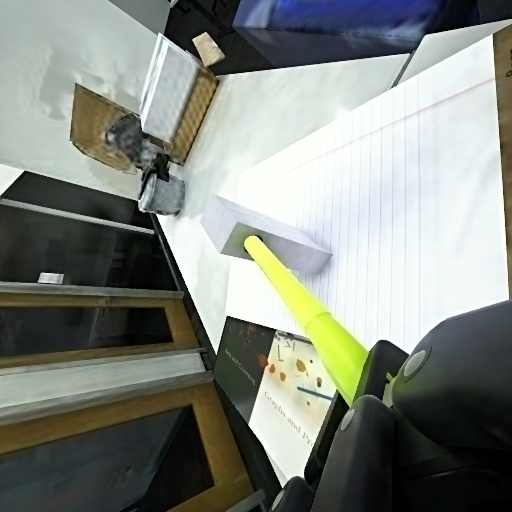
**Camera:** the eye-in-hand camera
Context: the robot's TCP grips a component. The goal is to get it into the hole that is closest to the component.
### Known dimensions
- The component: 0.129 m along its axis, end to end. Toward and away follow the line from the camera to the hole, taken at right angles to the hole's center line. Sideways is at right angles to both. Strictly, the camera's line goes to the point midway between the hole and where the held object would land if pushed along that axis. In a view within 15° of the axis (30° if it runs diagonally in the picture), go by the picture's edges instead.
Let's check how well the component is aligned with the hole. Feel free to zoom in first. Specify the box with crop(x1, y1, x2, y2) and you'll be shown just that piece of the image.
crop(190, 200, 290, 300)
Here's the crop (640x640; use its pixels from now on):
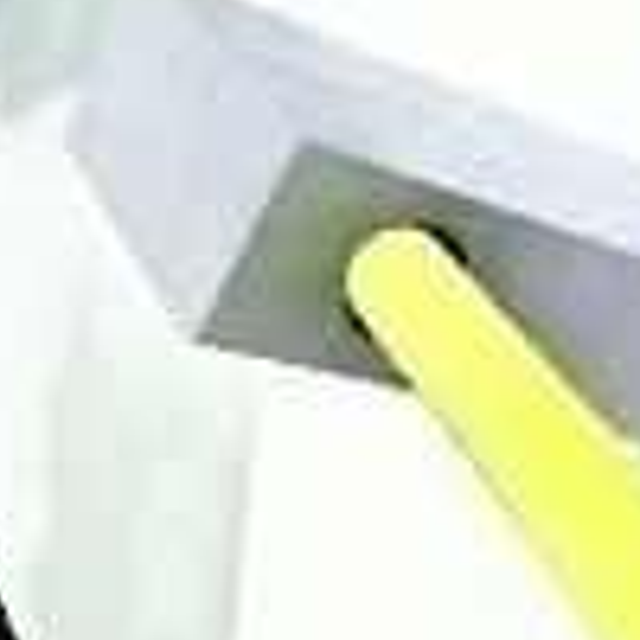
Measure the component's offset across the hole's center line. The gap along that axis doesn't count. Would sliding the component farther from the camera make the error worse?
No
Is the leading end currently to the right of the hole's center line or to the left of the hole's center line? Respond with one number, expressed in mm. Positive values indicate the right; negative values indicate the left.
-0.2
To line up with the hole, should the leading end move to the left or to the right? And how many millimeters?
right, 0.2 mm
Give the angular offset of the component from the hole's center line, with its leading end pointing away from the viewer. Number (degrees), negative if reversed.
8.4
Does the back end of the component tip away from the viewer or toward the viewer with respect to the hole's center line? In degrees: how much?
toward, 8.4 deg
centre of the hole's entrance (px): [407, 285]
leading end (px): [390, 269]
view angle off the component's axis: 34.2 deg
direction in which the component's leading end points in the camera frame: [-0.37, -0.48, 0.79]
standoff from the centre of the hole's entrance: 2.4 mm
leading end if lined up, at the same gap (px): [417, 297]
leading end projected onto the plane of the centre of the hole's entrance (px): [380, 257]
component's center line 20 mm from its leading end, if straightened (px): [483, 380]
